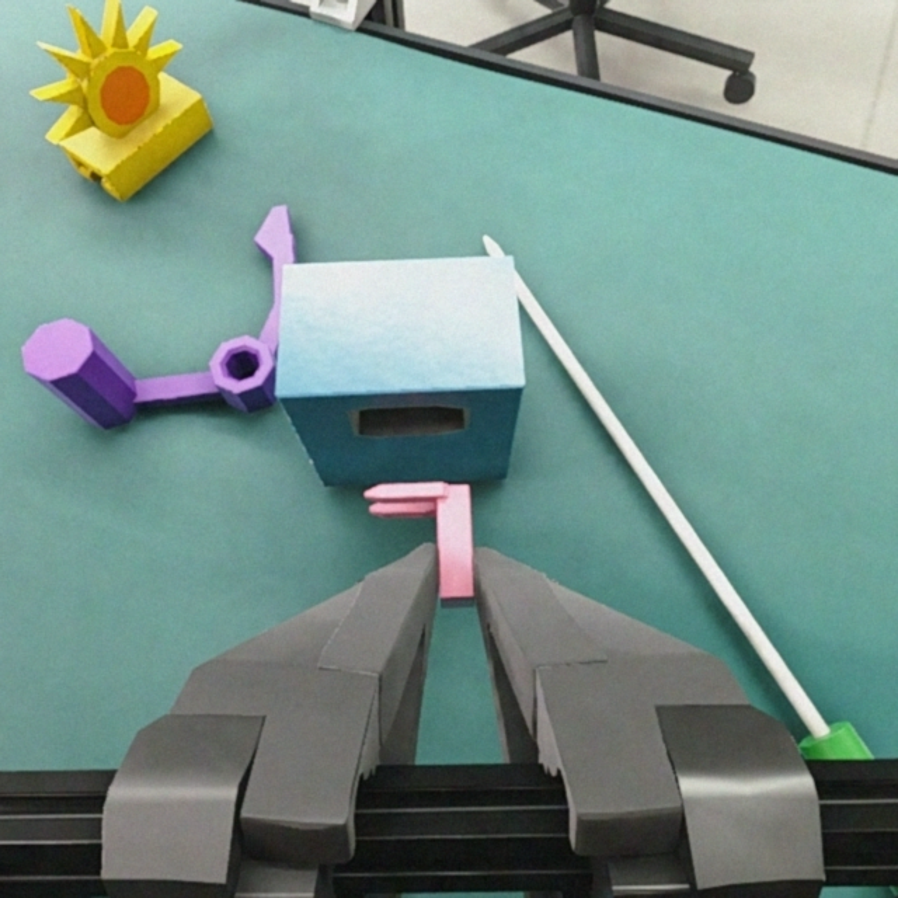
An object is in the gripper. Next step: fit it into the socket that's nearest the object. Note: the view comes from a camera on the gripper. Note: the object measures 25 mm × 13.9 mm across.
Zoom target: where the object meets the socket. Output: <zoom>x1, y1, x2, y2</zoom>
<zoom>270, 350, 510, 590</zoom>
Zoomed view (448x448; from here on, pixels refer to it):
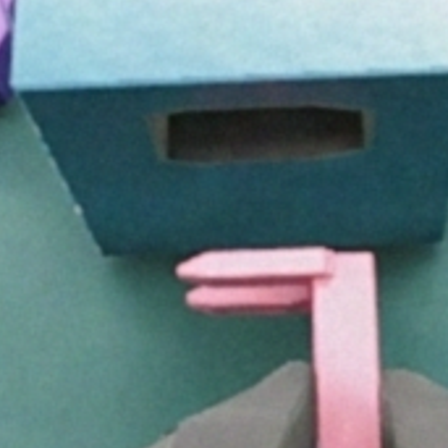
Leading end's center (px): (277, 271)
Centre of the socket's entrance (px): (262, 134)
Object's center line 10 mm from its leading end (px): (278, 342)
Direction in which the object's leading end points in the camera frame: [-0.04, -0.89, 0.45]
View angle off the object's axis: 67°
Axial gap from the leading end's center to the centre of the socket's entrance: 16.8 mm
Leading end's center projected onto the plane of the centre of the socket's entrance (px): (274, 156)
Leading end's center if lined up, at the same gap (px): (265, 253)

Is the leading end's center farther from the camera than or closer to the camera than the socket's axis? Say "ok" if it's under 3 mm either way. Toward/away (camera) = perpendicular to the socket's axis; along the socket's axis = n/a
Farther

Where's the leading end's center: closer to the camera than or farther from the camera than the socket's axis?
Farther

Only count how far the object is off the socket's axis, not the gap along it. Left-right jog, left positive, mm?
1.5 mm

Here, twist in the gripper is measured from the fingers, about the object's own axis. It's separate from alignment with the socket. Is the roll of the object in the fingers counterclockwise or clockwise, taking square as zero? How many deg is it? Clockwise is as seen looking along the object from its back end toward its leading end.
0°

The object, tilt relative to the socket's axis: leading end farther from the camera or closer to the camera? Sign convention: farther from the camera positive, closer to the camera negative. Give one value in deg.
4

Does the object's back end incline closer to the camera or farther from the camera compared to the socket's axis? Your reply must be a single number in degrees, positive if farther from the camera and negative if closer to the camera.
-4

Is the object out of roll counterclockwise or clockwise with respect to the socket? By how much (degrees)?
0°

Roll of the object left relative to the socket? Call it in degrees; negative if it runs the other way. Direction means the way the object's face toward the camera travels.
0

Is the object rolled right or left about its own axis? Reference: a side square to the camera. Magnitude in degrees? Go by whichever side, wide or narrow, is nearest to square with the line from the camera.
Left, 2°
